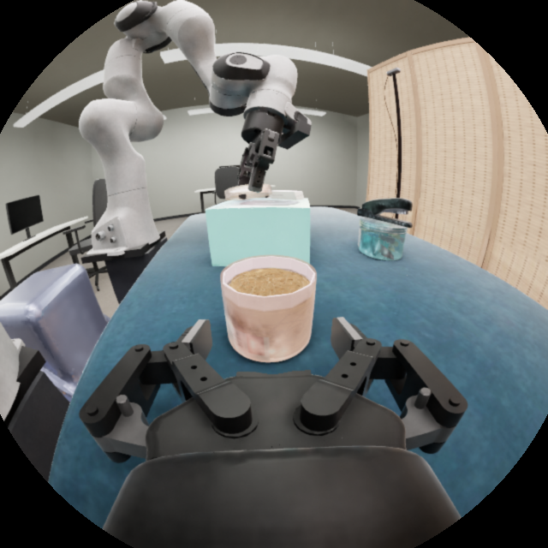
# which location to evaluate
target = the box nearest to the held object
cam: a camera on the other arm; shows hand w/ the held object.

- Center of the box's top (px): (264,201)

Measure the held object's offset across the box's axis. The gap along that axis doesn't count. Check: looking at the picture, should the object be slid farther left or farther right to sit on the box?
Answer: Farther right

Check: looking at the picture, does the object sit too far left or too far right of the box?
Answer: Too far left
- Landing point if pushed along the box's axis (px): (248,202)
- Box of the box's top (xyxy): [204, 197, 310, 208]
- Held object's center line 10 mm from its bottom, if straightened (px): (248,191)
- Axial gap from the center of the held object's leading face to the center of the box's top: 0.0103 m

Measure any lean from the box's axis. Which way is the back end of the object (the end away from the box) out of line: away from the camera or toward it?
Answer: Away from the camera

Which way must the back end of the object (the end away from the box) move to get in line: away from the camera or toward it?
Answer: Toward it
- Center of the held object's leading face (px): (248,196)
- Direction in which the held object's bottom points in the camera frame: [0.11, 0.96, 0.25]

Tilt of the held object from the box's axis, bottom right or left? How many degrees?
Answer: 4° right

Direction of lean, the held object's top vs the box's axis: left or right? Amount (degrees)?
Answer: 4° left
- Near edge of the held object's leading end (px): (247,193)
